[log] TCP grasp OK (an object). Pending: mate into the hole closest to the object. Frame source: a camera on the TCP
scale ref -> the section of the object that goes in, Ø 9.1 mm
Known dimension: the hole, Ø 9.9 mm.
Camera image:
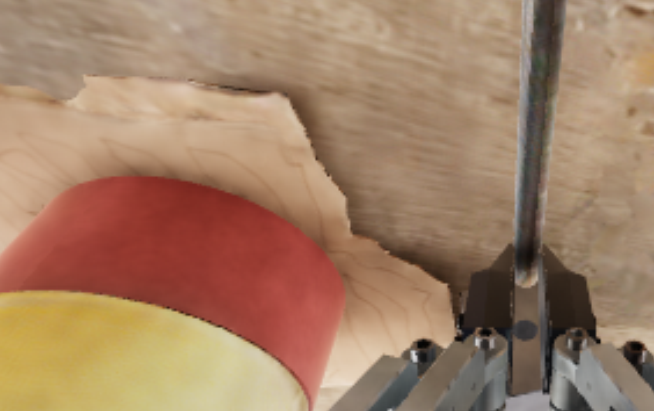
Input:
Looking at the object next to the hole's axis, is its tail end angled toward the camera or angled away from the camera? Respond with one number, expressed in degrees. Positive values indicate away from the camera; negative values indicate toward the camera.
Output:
-8
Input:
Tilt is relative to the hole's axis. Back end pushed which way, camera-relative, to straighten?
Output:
Away from the camera.
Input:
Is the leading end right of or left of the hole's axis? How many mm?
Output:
left, 2 mm
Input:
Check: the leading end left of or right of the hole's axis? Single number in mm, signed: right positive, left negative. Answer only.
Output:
-2
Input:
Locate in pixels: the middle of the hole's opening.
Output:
[525, 330]
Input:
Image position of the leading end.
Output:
[525, 278]
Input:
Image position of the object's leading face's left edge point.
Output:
[512, 277]
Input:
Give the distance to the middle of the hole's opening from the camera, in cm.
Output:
21.6 cm
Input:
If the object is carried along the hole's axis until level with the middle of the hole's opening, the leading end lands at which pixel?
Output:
[521, 326]
